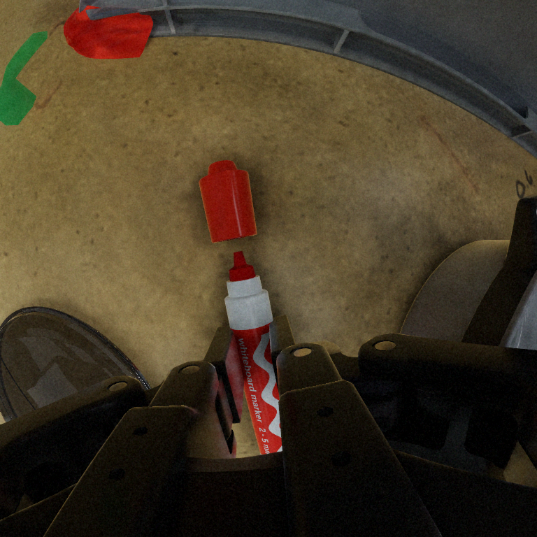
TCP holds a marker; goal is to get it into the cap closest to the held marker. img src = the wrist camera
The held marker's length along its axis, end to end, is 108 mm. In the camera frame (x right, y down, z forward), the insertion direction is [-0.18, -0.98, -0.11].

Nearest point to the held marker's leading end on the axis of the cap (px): (237, 252)
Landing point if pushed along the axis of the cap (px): (235, 238)
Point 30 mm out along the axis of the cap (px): (250, 319)
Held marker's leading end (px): (237, 251)
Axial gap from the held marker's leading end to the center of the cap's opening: 4.8 mm
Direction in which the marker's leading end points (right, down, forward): [-0.17, -0.98, -0.09]
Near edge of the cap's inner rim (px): (234, 238)
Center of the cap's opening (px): (234, 238)
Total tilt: 1 degree
